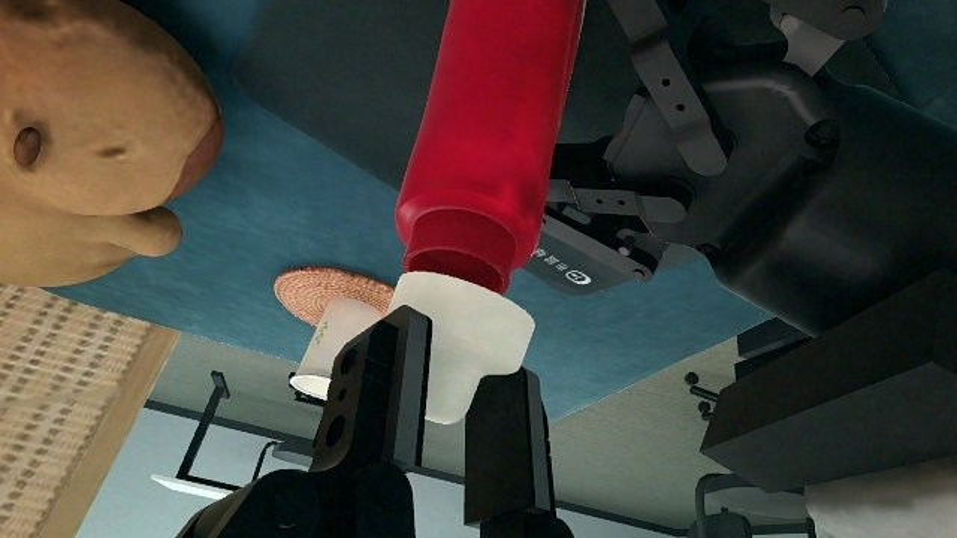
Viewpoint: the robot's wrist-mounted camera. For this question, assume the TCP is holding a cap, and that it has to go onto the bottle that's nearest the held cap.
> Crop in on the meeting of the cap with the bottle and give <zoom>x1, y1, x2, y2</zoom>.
<zoom>310, 180, 550, 420</zoom>
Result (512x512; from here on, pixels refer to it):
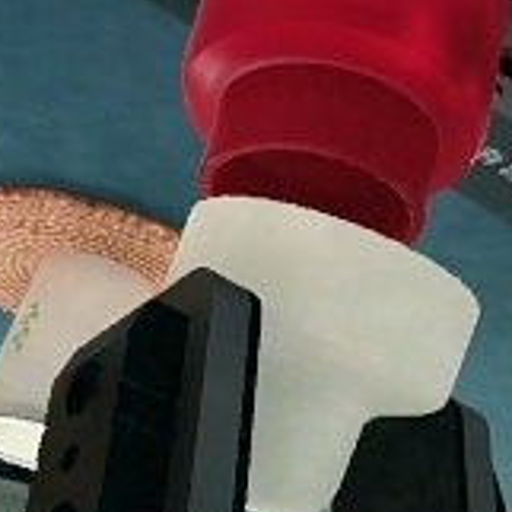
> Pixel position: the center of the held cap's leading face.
[335, 263]
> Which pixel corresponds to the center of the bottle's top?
[310, 207]
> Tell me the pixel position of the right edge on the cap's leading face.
[478, 315]
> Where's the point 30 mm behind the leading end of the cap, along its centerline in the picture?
[251, 491]
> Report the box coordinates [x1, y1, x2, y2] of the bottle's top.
[197, 141, 425, 262]
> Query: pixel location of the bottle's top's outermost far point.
[300, 258]
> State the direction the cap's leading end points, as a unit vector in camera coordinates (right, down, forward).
[0.33, -0.89, 0.32]
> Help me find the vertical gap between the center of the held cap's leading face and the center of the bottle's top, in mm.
6.2 mm
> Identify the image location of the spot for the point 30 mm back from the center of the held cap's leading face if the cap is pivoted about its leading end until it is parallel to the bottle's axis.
[286, 493]
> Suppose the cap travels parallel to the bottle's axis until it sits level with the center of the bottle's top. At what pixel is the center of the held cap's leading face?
[343, 221]
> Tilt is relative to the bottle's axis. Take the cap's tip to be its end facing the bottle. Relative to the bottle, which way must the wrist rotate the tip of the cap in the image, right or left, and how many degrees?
Left, 8 degrees
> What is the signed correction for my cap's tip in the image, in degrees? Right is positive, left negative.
-8°
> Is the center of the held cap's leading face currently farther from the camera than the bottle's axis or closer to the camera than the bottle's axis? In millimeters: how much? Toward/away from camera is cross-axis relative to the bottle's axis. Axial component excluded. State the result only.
farther, 1.8 mm
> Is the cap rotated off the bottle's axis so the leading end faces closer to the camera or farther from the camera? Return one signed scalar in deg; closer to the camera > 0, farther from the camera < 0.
11
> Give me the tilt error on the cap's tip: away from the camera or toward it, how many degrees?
Toward the camera, 11°
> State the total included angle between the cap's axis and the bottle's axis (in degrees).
14°
